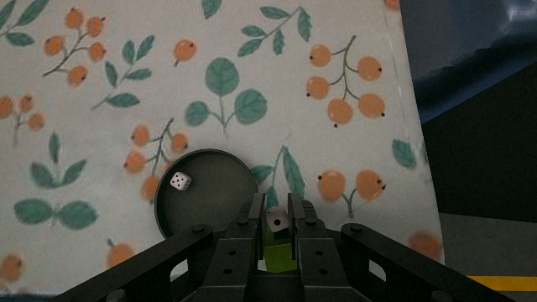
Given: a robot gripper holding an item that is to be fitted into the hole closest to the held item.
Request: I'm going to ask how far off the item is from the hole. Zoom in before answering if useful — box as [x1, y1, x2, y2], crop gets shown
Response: [240, 170, 340, 270]
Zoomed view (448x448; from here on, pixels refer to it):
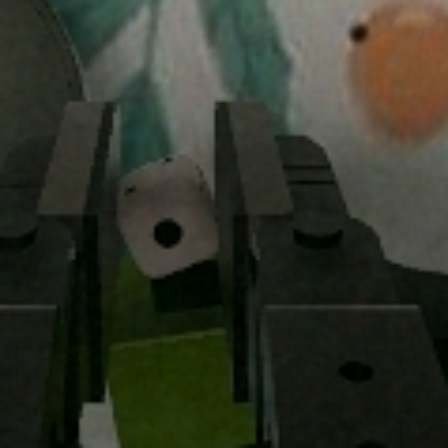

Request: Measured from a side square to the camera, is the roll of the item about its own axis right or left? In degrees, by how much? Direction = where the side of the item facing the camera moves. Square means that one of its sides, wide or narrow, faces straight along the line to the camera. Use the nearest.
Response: Left, 10.5°

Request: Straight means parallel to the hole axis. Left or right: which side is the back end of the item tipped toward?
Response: Left

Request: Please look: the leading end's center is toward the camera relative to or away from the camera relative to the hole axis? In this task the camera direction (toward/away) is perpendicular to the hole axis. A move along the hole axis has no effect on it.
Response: Toward

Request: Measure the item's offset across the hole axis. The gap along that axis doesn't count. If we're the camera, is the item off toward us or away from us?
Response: toward us
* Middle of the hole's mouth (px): (200, 283)
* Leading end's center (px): (186, 252)
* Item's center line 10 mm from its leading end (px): (156, 189)
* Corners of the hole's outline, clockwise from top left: (150, 268), (247, 254), (255, 300), (149, 315)
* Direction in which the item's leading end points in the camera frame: [0.41, 0.90, 0.13]
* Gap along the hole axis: 5.6 mm
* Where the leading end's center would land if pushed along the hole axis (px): (193, 291)
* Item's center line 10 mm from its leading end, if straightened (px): (174, 183)
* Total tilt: 14.9°
